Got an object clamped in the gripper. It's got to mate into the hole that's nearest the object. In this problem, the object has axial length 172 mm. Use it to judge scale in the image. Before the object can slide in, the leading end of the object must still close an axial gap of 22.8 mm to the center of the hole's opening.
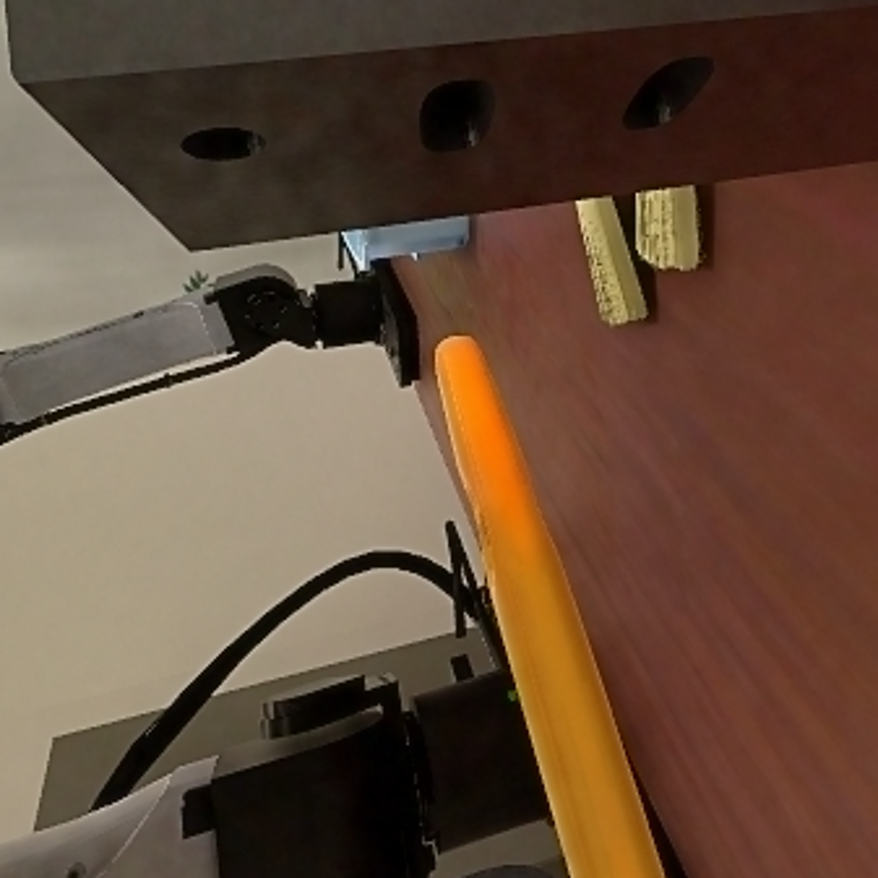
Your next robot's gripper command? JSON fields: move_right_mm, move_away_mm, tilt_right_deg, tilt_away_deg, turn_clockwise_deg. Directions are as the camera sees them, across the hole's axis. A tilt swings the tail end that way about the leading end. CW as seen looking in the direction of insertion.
{"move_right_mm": 4.2, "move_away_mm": 4.5, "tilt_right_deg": -7, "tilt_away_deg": 0, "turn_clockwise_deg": 0}
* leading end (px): (451, 337)
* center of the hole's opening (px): (456, 119)
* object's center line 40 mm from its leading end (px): (588, 786)
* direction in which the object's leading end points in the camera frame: [-0.30, -0.94, 0.15]
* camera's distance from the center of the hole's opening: 8.1 cm
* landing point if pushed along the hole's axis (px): (411, 107)
